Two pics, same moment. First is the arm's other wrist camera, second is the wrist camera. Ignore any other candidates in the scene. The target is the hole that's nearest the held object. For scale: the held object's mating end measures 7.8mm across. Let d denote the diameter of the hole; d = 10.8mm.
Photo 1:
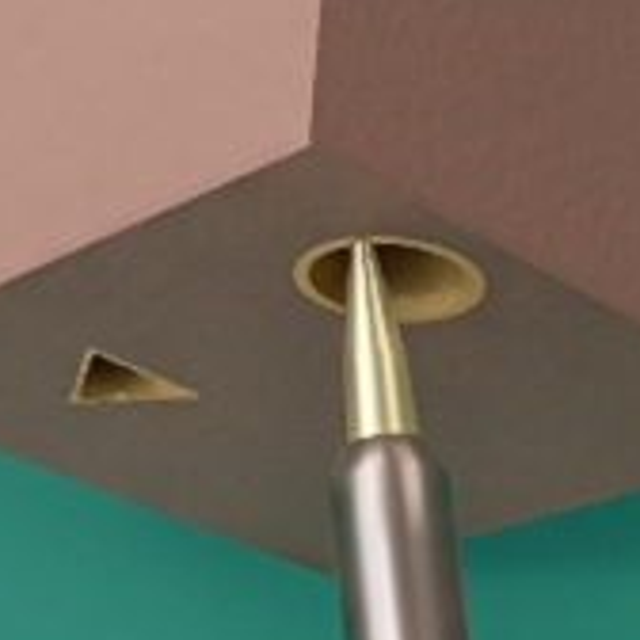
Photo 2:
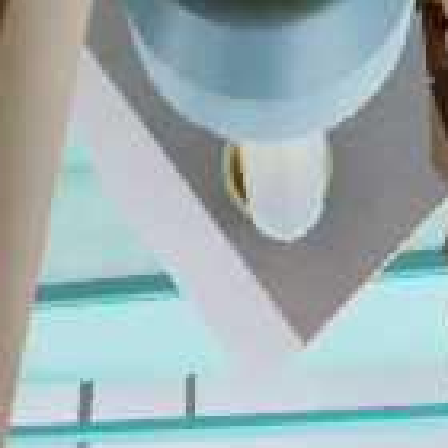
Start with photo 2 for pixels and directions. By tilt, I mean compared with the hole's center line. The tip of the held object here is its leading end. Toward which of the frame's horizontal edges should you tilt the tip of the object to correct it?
Toward the top edge
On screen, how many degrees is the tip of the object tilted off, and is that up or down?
4.4°, down
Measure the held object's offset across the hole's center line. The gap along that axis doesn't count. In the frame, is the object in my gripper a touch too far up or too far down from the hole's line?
down
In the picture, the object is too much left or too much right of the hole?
Too much right
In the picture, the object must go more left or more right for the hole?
More left
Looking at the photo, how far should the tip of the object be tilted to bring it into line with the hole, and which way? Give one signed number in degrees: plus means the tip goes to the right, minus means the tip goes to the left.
-10.0°
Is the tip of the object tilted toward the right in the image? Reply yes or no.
yes
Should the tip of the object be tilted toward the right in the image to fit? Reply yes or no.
no
